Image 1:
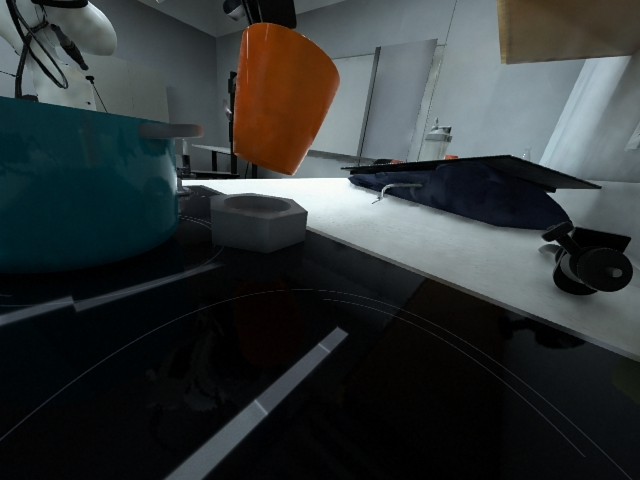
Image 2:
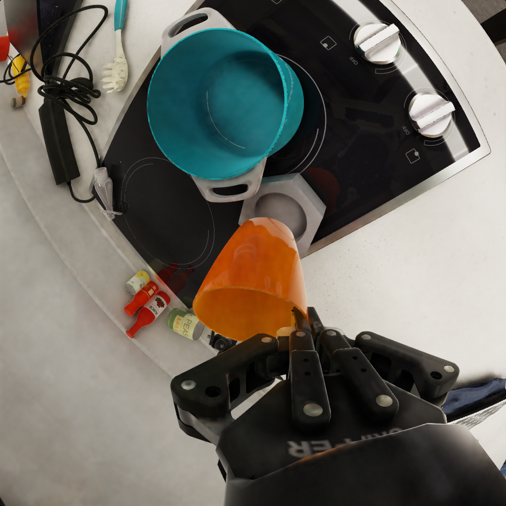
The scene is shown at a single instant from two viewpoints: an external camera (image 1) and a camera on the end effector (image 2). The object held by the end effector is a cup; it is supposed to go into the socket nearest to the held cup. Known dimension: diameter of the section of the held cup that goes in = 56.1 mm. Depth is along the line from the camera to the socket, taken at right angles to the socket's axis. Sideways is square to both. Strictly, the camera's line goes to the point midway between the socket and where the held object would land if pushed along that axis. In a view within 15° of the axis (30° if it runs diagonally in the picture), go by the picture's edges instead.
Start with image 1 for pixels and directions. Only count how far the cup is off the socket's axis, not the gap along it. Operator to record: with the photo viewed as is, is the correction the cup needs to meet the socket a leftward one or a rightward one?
Leftward

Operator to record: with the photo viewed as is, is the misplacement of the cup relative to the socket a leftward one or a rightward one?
Rightward

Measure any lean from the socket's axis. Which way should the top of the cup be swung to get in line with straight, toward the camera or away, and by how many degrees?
Toward the camera, 11°

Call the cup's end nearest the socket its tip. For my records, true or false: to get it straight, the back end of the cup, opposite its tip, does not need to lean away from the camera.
True

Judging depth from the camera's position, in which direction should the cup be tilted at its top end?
Toward the camera's position

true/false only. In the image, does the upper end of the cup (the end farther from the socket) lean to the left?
false

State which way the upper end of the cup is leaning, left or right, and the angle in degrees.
Right, 14 degrees
